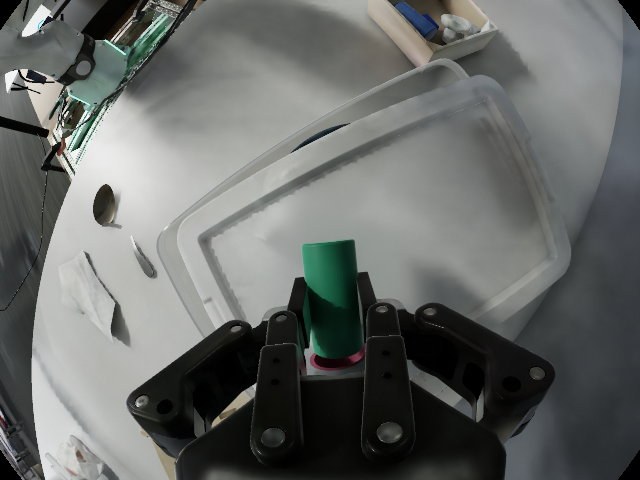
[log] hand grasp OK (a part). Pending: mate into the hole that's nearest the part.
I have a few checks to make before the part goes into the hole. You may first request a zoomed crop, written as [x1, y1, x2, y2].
[220, 180, 430, 390]
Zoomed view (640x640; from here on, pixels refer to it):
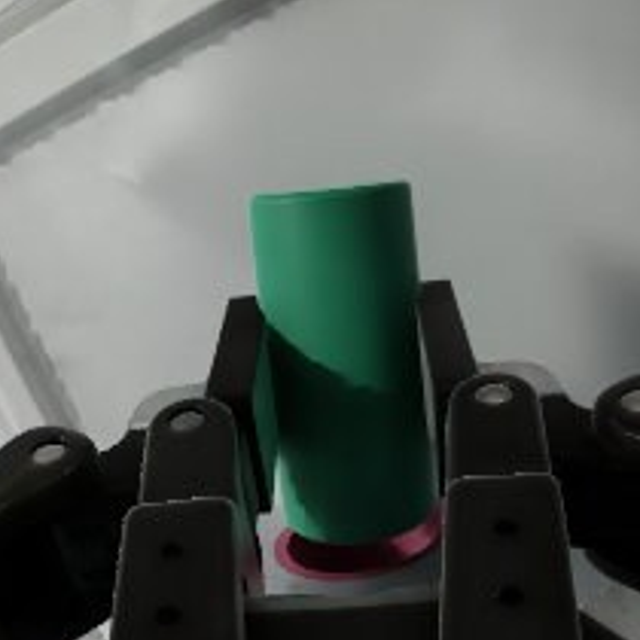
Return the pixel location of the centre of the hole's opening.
(364, 531)
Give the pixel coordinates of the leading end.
(360, 511)
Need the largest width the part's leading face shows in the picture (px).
153 px
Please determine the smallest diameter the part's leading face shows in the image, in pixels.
64 px
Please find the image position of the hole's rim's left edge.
(286, 548)
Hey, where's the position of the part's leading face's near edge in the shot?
(368, 546)
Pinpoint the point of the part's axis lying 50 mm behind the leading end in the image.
(334, 251)
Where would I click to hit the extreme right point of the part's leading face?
(435, 501)
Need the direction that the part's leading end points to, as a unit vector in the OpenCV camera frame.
[0.10, 0.99, 0.03]
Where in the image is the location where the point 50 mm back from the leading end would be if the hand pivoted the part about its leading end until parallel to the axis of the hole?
(303, 256)
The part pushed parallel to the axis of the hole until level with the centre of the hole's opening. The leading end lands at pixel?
(364, 531)
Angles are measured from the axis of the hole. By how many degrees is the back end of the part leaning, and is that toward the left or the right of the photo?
6.5°, toward the right.
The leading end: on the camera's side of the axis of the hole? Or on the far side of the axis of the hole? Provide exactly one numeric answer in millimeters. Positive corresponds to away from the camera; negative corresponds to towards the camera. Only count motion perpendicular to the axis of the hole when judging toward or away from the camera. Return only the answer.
0.1
